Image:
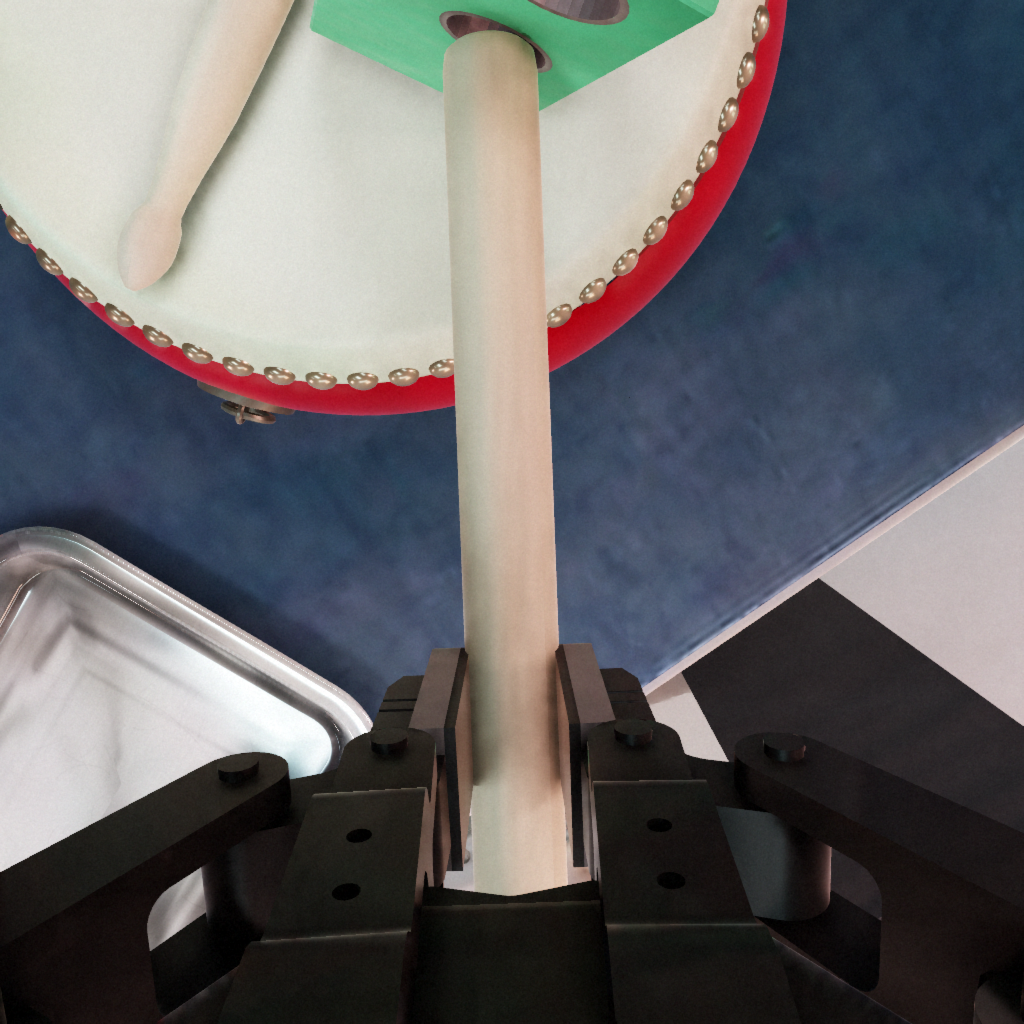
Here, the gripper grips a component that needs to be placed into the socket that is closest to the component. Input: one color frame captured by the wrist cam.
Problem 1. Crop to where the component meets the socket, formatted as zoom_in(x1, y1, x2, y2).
zoom_in(230, 0, 710, 480)
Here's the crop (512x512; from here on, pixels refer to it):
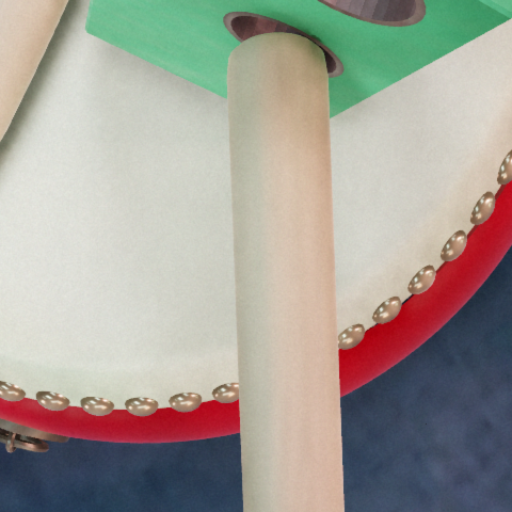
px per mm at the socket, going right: 6.0
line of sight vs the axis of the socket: 74°
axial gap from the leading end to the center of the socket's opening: 3 mm
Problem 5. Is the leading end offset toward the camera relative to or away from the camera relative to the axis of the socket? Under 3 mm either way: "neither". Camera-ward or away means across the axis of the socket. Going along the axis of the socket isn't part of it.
toward
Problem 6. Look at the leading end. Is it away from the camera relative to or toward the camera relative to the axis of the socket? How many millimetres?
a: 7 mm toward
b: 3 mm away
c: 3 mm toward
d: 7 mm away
a
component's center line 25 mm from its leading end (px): (282, 202)
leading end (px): (276, 48)
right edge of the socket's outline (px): (335, 69)
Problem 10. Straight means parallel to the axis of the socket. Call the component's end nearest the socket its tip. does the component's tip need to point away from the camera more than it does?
no
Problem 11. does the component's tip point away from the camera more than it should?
yes
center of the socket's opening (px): (283, 46)
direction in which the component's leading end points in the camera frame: [-0.04, -1.00, -0.01]
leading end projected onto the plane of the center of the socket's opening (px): (282, 30)
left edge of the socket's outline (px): (230, 22)
